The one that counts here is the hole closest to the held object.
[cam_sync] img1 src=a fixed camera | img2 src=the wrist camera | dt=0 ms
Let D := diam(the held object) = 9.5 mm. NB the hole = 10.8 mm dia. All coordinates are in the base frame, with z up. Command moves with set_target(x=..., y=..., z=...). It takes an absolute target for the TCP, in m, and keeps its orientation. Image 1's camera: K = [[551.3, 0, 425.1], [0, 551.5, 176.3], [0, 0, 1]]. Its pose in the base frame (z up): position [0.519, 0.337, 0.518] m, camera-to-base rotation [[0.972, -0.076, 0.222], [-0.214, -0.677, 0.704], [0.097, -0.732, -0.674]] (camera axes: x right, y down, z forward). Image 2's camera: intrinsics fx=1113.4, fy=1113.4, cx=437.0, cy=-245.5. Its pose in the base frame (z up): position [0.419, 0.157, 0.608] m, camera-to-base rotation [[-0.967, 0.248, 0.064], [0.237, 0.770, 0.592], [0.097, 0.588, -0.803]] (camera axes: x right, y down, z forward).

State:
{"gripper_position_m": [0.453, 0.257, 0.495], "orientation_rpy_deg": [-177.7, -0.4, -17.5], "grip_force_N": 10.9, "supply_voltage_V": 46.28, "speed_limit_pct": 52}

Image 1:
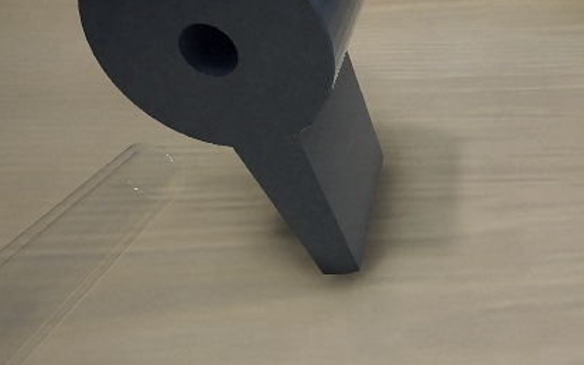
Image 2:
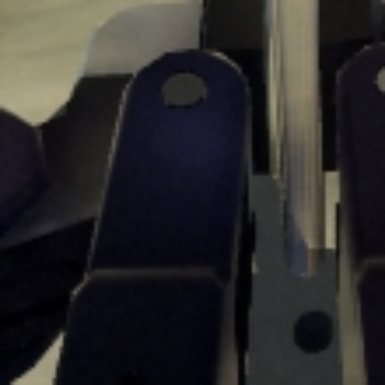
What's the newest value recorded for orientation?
[-177.7, -0.4, -17.5]
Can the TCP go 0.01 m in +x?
set_target(x=0.463, y=0.257, z=0.495)
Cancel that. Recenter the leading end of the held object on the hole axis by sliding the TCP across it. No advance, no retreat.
set_target(x=0.451, y=0.258, z=0.499)
